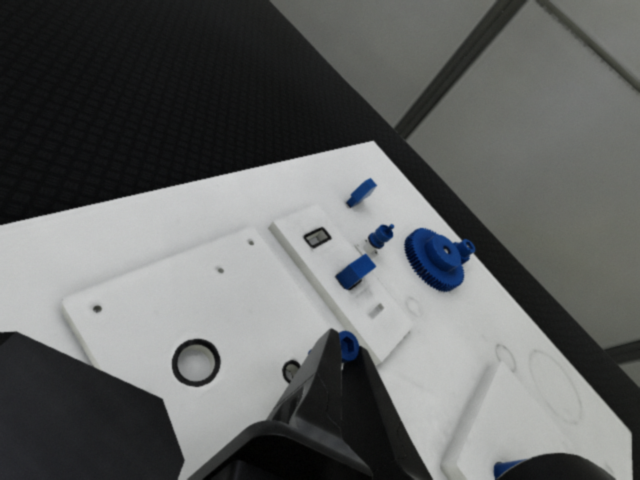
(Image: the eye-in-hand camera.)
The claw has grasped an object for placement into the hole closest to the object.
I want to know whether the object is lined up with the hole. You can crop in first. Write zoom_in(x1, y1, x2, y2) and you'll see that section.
zoom_in(250, 310, 350, 410)
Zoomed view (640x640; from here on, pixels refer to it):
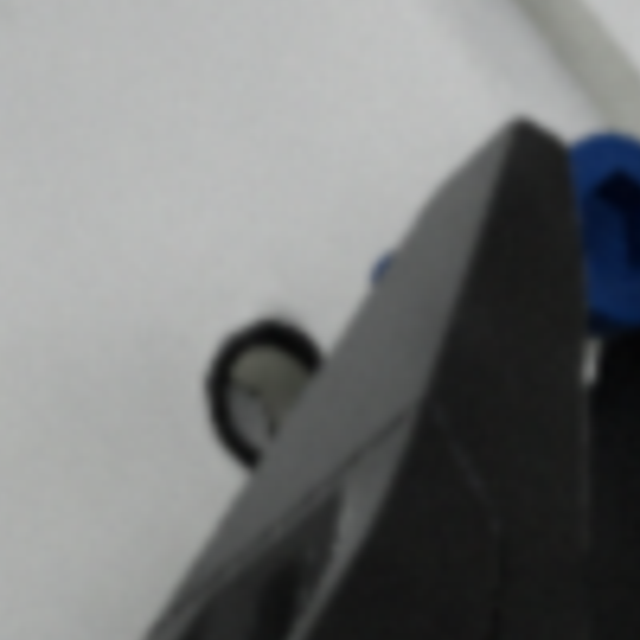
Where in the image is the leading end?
(411, 301)
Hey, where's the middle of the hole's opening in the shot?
(275, 399)
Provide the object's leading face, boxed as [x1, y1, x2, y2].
[365, 246, 456, 357]
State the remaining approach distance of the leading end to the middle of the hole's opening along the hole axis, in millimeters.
23.0 mm
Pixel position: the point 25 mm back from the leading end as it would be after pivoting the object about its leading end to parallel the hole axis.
(591, 177)
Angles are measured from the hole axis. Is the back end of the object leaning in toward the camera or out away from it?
toward
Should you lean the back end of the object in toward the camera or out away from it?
away
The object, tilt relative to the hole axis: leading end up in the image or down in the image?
up
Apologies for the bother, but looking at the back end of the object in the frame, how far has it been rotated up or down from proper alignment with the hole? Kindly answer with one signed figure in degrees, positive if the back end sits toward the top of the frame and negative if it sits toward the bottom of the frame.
-8°
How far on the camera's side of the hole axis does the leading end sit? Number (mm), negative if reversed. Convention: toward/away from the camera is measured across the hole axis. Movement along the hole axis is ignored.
-0.1
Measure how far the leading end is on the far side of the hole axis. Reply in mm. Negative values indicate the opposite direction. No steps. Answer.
0.1
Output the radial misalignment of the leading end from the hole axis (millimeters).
0.3 mm
